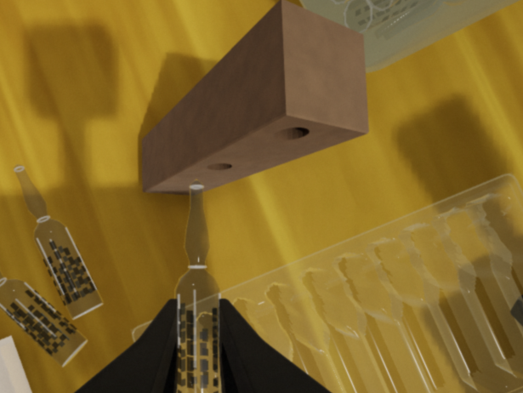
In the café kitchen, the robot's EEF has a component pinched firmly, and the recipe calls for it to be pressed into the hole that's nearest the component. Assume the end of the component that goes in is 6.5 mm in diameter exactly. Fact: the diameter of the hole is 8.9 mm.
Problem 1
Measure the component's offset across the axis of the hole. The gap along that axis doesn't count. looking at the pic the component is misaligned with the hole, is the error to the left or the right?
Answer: to the left
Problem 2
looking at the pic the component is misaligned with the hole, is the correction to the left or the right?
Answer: to the right
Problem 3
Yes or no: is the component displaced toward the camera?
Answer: No
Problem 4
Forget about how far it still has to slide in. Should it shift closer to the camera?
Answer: Yes
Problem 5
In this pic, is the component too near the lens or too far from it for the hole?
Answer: Too far
